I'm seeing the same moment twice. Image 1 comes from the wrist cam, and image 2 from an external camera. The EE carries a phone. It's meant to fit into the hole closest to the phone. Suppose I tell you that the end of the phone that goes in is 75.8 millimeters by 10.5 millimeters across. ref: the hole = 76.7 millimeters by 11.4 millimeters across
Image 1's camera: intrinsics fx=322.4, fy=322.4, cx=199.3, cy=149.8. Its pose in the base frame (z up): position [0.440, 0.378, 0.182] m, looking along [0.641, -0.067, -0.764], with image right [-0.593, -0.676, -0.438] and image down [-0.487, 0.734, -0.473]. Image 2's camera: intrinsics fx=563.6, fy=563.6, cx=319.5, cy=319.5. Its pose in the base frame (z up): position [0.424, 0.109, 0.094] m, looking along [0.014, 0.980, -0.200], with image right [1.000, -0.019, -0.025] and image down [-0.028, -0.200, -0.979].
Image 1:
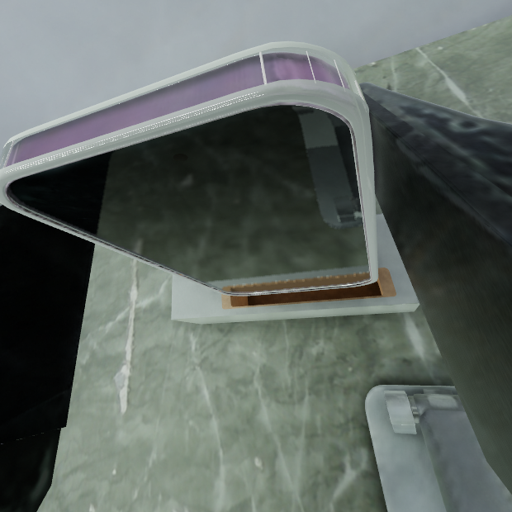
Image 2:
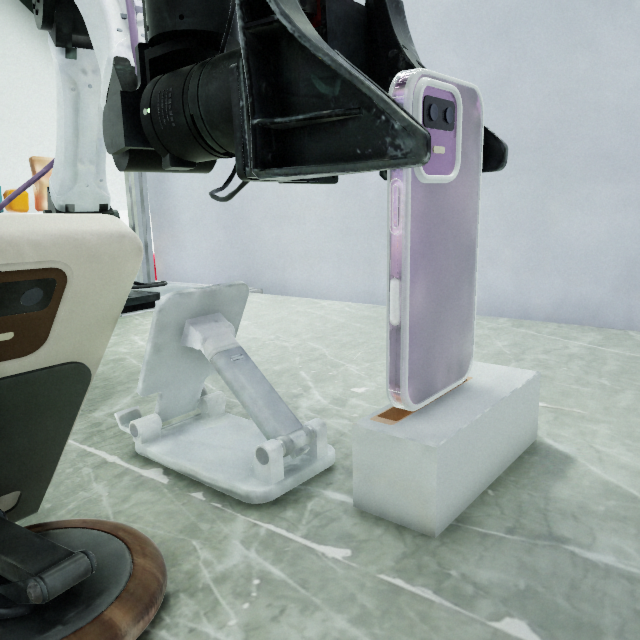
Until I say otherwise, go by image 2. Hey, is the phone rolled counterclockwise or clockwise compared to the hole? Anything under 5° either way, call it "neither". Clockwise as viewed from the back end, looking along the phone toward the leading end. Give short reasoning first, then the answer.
Across its leading end, its midline runs from (424, 392) to (442, 396)
Matched to the hole, that would run from (424, 392) to (442, 396)
So it's rolled about 0°
=> neither
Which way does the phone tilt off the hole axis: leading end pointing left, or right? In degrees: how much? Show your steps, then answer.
Leading end at (433, 394)
50 mm back along its center line: (435, 298)
If it were straight, that would be at (434, 298)
The difference has a component of 0.9 px right
At about 2.06 px/mm, that's 0.9 / 2.06 = 0.4 mm
Its back end leans asin(0.4 / 50) = 0° that way
=> 0°
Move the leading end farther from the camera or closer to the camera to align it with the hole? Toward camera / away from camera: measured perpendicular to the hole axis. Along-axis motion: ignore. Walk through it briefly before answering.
Image 2: leading end at (433, 394), hole at (426, 396)
Image 1: leading end at (296, 281), hole at (299, 289)
Let g be the gap along the axis, d the offset away from image 2's camera, and s the offset to the right in image 2
s ≈ 3.5 mm
In image 2 it looks 1.2 mm out along the axis: 0.94 g + 0.33 d = 1.2
In image 1 it looks -2.8 mm across the axis (down is positive): 0.93 d - 0.37 s = -2.8
Solving: g = 1.8 mm, d = -1.6 mm
=> Farther
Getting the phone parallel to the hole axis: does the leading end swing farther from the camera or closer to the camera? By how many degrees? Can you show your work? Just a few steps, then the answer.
If it were straight, the phone would be seen about 71° from end-on
It's seen about 70° from end-on
Its back end leans 71 - 70 = 1° closer to the camera, so its leading end points farther from the camera
=> 1° closer
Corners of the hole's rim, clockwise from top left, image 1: (229, 285), (376, 270), (383, 295), (231, 307)
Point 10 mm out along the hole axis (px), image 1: (294, 286)
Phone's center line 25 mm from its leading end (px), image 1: (285, 271)
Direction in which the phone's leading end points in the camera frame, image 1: [0.43, 0.49, 0.76]
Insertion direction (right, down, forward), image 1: [0.44, 0.47, 0.76]
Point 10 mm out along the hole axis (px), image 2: (426, 377)
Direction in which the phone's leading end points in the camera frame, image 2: [0.02, 0.98, 0.22]
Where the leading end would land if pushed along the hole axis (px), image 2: (433, 397)
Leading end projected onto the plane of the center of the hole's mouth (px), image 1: (297, 282)
